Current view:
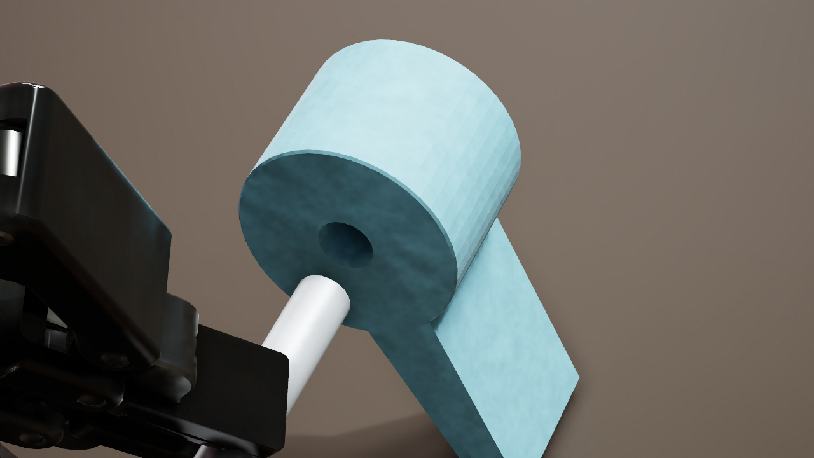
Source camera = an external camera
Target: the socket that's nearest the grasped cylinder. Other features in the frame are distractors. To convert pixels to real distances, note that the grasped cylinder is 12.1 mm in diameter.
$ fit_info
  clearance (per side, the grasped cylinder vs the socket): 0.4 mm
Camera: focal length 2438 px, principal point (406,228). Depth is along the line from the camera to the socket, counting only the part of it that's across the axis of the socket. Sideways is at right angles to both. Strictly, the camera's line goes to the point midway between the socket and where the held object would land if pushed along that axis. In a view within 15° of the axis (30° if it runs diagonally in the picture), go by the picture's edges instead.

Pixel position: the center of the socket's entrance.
(345,245)
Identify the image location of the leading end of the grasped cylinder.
(324,295)
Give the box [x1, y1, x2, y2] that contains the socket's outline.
[318, 222, 372, 267]
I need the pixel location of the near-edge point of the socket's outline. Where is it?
(355,227)
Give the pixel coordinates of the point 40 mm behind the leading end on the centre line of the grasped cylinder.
(247,427)
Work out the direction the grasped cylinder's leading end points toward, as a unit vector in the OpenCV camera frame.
[0.37, -0.65, 0.67]
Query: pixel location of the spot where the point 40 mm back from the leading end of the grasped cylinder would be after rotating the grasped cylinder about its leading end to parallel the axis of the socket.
(246,425)
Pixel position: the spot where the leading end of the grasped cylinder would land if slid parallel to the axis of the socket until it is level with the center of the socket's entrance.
(348,256)
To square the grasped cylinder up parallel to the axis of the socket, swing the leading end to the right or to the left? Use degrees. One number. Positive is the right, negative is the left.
0
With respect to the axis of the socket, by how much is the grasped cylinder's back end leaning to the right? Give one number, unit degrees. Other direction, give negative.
0
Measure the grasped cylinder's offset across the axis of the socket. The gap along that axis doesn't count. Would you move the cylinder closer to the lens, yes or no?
Yes
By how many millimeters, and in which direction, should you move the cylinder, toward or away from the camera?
3 mm toward the camera
